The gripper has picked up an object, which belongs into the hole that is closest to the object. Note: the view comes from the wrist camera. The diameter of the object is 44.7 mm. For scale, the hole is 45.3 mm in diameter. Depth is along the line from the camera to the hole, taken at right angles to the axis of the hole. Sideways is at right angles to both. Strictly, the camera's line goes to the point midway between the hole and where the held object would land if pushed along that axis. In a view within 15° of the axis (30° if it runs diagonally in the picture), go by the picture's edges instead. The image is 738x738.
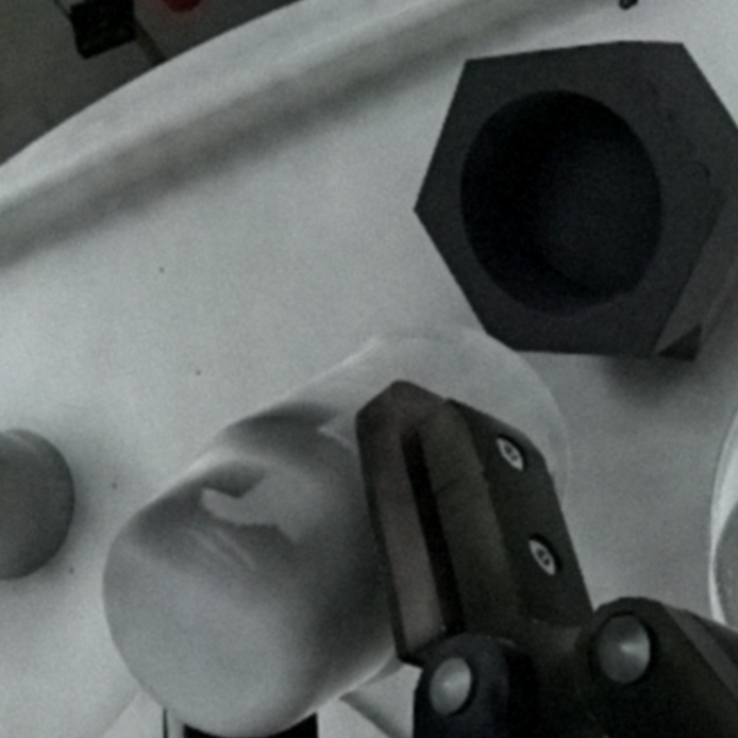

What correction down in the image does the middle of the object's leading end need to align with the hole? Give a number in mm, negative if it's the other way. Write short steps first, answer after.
Leading end at x=444, y=451, hole at x=556, y=204
Gap along the axis ≈ 48.0 mm
Pushed straight in, it lands at x=573, y=374
Its miss has a component of 162.9 px down in the image
Scale that way ≈ 4.99 px/mm
Offset = 162.9 / 4.99 = 32.6 mm
=> -32.6

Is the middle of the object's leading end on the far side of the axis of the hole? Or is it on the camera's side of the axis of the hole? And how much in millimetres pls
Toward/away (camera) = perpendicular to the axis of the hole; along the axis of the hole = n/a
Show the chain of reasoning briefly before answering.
Leading end at x=444, y=451, hole at x=556, y=204
Gap along the axis ≈ 48.0 mm
Pushed straight in, it lands at x=573, y=374
Its miss has a component of 52.7 px away from the camera
Scale that way ≈ 4.3 px/mm
Offset = 52.7 / 4.3 = 12.3 mm
=> Far side, 12.3 mm

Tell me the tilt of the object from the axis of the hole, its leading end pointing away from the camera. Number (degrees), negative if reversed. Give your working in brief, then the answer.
If it were straight, the object would be seen about 40° from end-on
It's seen about 30° from end-on
Its rear end leans 40 - 30 = 10° towards the camera, so its leading end points away from the camera
=> +10

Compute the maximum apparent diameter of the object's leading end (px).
265 px

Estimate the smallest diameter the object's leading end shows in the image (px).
231 px

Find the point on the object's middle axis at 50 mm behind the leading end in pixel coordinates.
x=284, y=568

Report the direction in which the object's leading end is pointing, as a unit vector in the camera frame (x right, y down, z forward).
[0.48, -0.19, 0.86]

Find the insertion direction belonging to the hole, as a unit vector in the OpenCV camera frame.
[0.62, -0.22, 0.75]

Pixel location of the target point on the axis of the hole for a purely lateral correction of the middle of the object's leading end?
x=418, y=244
